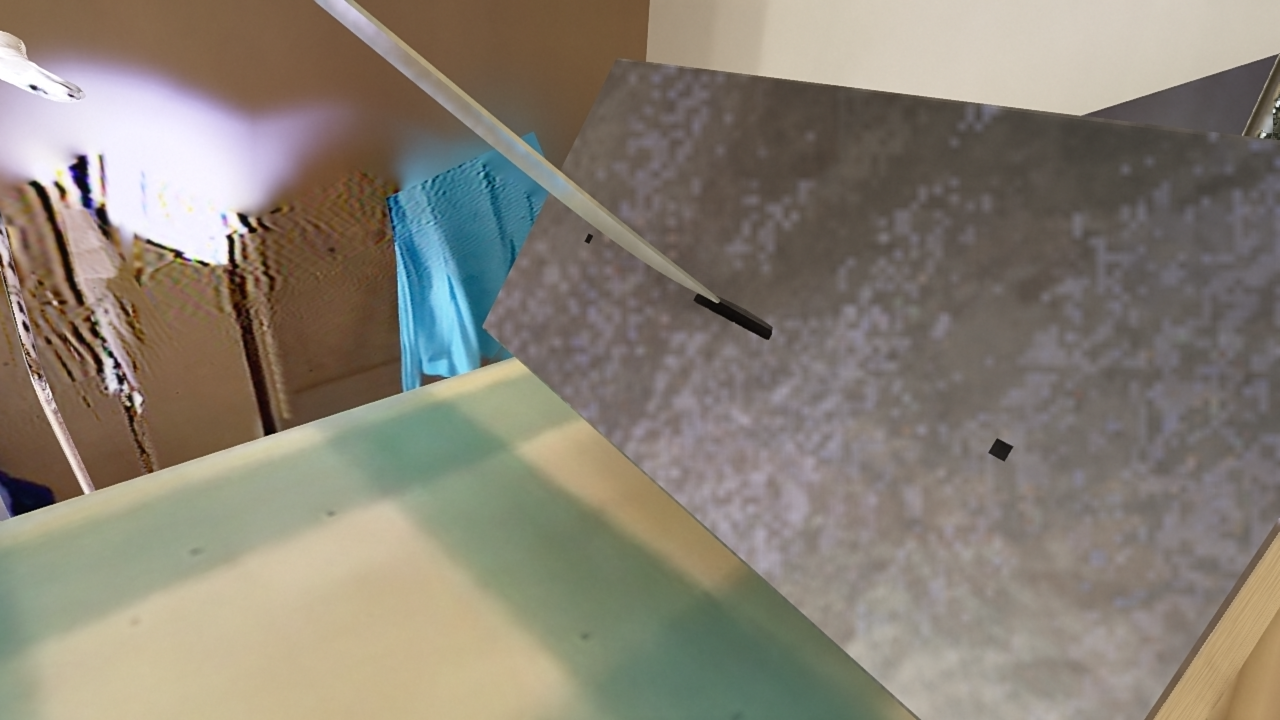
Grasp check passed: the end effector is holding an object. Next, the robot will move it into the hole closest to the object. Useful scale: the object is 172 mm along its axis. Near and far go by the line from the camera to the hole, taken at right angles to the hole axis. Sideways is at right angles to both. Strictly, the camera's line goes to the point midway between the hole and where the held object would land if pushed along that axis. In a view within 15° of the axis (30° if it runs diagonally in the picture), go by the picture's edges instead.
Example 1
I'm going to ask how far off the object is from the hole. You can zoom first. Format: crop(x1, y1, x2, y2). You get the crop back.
crop(280, 40, 840, 600)
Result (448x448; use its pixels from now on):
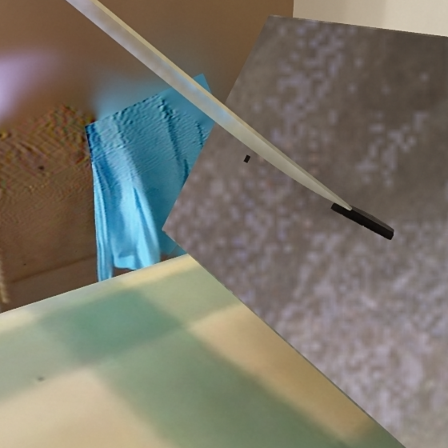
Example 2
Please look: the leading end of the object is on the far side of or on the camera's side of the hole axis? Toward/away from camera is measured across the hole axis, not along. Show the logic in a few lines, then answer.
Leading end at [339, 203], hole at [361, 217]
Gap along the axis ≈ 3.1 mm
Pushed straight in, it lands at [349, 209]
Its miss has a component of 14.7 px away from the camera
Scale that way ≈ 4.02 px/mm
Offset = 14.7 / 4.02 = 3.7 mm
=> far side
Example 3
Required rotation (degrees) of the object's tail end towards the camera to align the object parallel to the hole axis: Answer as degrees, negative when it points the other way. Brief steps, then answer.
Leading end at [339, 203]
50 mm back along its center line: [102, 38]
If it were straight, that would be at [80, 59]
The difference has a component of 8.4 px towards the camera
At about 2.74 px/mm, that's 8.4 / 2.74 = 3.1 mm
Its tail end leans asin(3.1 / 50) = 4° that way, so its leading end points away from the camera
=> -4
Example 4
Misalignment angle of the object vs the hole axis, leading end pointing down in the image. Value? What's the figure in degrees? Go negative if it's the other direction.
+4
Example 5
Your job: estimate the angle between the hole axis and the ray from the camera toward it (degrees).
42
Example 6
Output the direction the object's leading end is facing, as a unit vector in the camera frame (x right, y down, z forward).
[0.61, 0.31, 0.73]
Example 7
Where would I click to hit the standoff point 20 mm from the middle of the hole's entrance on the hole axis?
[286, 175]
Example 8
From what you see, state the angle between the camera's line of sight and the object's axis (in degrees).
41
